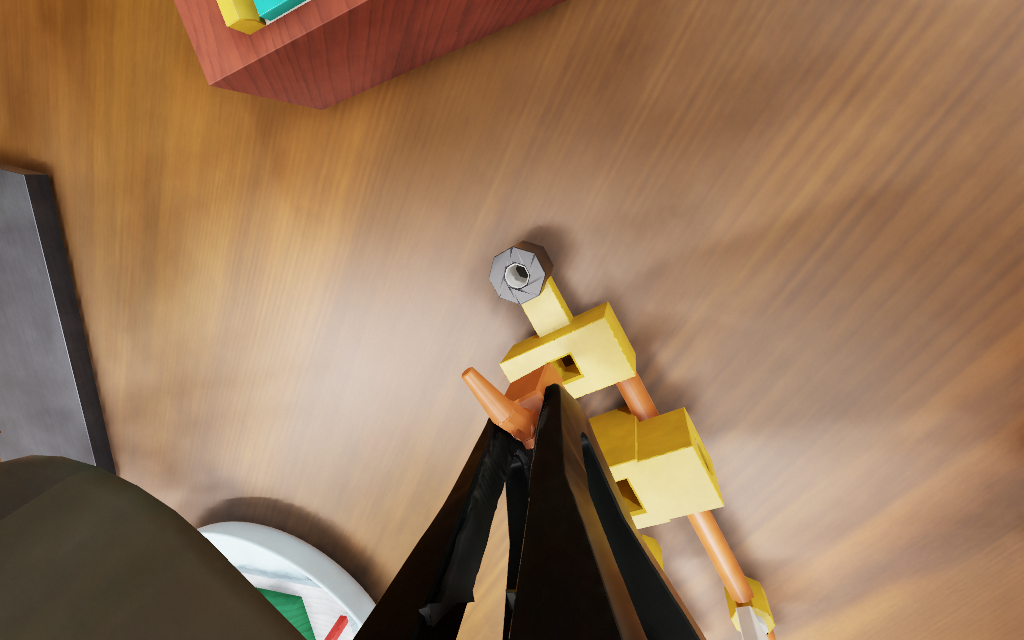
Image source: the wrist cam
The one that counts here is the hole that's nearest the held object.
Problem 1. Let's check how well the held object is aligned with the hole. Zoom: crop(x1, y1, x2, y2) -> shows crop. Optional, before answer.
crop(460, 260, 610, 410)
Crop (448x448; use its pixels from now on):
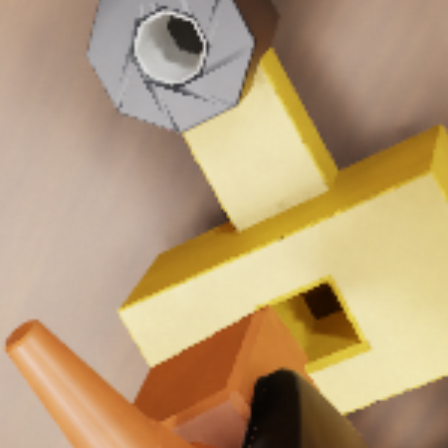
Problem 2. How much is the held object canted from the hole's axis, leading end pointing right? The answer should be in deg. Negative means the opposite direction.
-2
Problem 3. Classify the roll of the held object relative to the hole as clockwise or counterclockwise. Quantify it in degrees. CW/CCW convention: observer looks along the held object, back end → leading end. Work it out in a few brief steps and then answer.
Across its leading end, its midline runs from (247, 311) to (281, 357)
Matched to the hole, that would run from (249, 310) to (278, 359)
So it's rolled about 5° counterclockwise
Answer: Counterclockwise, 5 deg
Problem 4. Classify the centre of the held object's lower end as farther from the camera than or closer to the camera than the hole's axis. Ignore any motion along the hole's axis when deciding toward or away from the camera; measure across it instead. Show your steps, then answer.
Leading end at (264, 334), hole at (312, 328)
Gap along the axis ≈ 11.4 mm
Pushed straight in, it lands at (281, 295)
Its miss has a component of 19.1 px closer to the camera
Scale that way ≈ 7.38 px/mm
Offset = 19.1 / 7.38 = 2.6 mm
Answer: Closer
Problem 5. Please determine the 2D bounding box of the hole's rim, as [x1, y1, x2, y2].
[259, 279, 365, 374]
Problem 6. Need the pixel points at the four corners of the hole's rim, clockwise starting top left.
(259, 309), (328, 279), (365, 347), (296, 374)
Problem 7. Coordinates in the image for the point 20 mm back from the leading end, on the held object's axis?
(231, 428)
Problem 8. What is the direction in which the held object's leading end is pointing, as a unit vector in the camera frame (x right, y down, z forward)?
[0.24, -0.35, 0.90]
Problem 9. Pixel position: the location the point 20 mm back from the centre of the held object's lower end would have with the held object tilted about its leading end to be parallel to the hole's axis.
(226, 420)
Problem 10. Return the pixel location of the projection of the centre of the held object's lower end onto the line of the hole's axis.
(297, 370)
